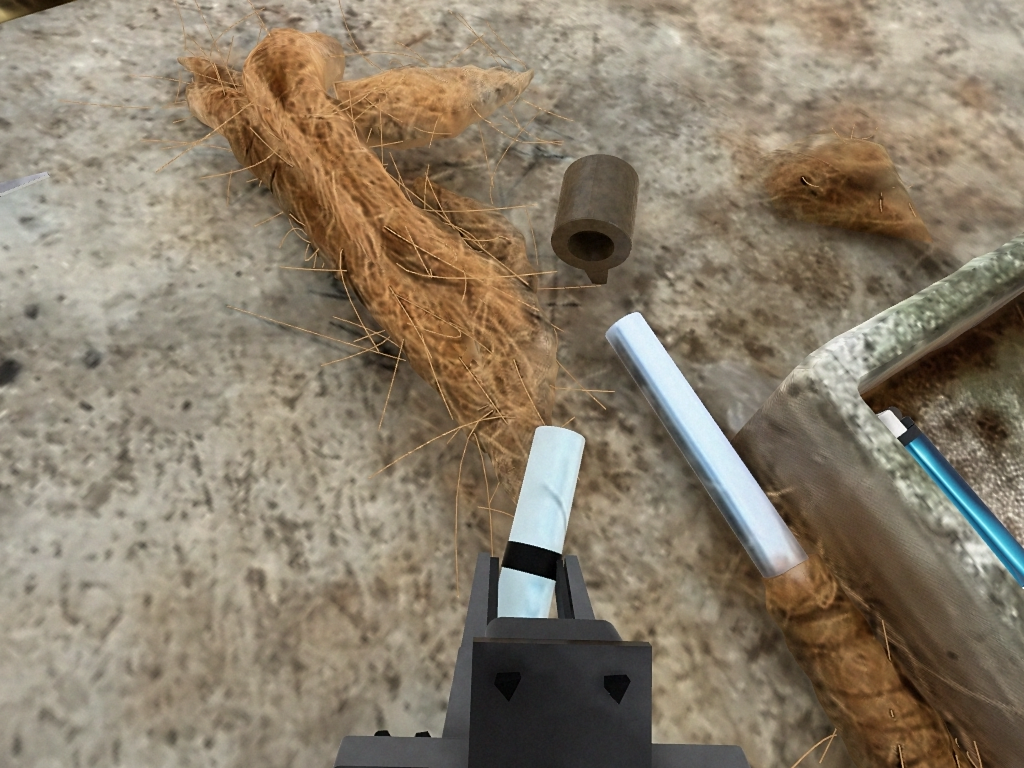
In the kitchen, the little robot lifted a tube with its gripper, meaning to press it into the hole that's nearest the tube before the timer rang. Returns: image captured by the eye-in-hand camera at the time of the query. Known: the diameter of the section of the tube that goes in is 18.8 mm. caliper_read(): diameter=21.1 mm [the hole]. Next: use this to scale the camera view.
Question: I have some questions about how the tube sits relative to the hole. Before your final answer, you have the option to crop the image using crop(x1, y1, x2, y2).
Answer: crop(300, 30, 930, 660)
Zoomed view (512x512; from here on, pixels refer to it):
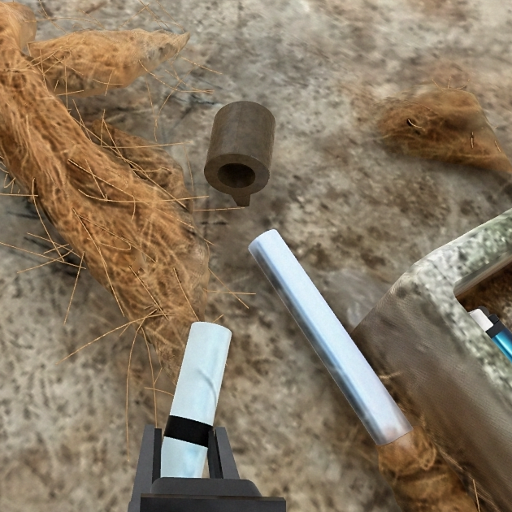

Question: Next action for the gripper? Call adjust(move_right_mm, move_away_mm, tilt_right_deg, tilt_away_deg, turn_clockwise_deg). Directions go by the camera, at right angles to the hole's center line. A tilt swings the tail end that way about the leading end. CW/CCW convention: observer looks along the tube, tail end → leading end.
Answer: adjust(-0.1, 3.9, 3, -3, 0)
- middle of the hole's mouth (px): (236, 175)
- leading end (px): (211, 328)
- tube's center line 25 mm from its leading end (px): (199, 381)
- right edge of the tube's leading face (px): (232, 333)
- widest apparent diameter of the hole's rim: 39 px
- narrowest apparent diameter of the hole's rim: 25 px
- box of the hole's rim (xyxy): [217, 162, 255, 188]

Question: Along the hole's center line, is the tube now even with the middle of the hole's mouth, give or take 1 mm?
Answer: no
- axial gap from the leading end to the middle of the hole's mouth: 91.5 mm
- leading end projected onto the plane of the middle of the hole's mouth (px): (237, 171)
